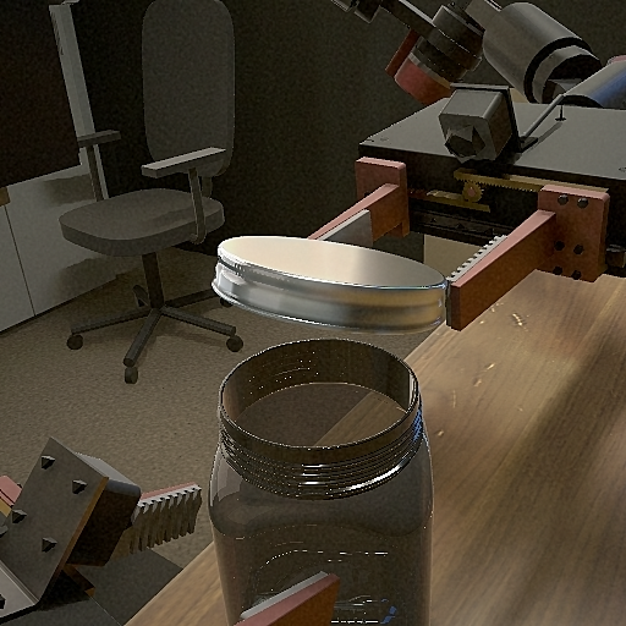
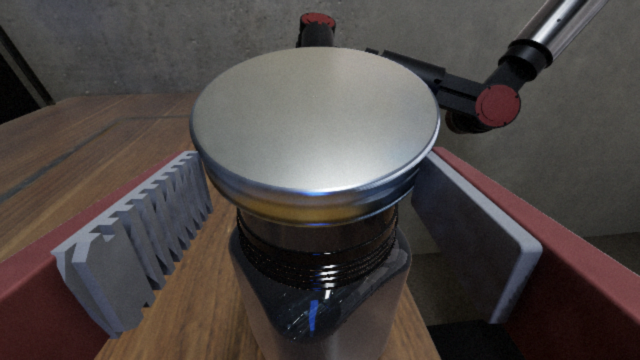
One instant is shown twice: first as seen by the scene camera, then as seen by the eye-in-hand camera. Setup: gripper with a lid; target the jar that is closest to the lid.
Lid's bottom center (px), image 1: [326, 300]
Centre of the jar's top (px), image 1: [318, 386]
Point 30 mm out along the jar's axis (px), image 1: [313, 316]
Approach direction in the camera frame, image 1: [0.06, 0.89, 0.45]
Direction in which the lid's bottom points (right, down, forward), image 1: [-0.15, 0.96, 0.25]
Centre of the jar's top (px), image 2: [317, 191]
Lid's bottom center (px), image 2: [317, 133]
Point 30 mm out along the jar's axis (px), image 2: [316, 134]
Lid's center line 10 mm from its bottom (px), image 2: [316, 111]
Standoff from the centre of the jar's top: 33.5 mm
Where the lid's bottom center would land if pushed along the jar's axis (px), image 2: [318, 201]
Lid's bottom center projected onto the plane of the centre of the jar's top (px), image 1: [330, 377]
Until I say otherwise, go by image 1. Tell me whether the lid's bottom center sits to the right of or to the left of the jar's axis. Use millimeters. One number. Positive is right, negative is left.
4.8
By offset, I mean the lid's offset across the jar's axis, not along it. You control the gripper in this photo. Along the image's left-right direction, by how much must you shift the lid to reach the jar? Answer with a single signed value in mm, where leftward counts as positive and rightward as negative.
+4.8 mm
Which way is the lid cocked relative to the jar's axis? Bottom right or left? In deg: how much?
Left, 11.8°
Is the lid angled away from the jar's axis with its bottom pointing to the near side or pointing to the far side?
Near side
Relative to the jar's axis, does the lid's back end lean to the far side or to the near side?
Far side
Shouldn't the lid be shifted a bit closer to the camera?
Yes
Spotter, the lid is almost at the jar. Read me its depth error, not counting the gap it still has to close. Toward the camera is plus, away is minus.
-5.8 mm
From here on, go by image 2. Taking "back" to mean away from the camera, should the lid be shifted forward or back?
back
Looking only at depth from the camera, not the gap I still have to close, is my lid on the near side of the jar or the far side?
It's on the near side.
